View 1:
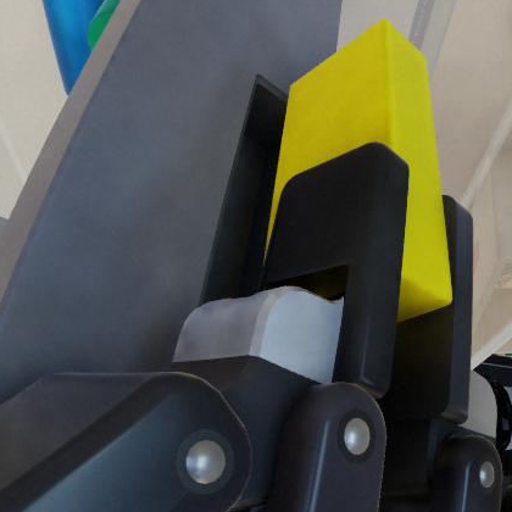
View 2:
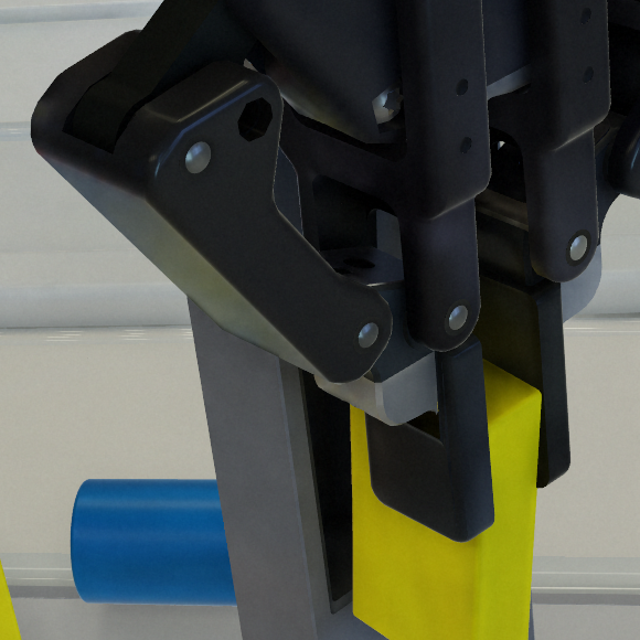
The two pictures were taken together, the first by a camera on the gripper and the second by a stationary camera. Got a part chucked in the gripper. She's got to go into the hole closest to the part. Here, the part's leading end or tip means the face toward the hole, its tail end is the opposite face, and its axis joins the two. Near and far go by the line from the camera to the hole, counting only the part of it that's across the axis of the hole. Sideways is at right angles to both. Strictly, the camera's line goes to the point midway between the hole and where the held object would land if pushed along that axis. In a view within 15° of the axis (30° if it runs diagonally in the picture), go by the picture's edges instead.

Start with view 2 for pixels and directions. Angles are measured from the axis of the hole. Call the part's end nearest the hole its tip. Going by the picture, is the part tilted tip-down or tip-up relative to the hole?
tip-up
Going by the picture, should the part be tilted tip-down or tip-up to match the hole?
tip-down
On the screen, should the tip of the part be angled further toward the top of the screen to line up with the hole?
No
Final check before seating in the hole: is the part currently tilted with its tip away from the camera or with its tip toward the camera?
It is tilted with its tip 4° toward the camera.
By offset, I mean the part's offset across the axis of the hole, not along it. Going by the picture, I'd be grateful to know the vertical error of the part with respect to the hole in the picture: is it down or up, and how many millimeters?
Down, 2.7 mm
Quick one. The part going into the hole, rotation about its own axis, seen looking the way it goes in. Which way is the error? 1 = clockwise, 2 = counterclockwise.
1
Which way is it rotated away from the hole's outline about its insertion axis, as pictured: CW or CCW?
CW
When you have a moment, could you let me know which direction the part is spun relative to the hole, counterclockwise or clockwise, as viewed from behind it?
Clockwise
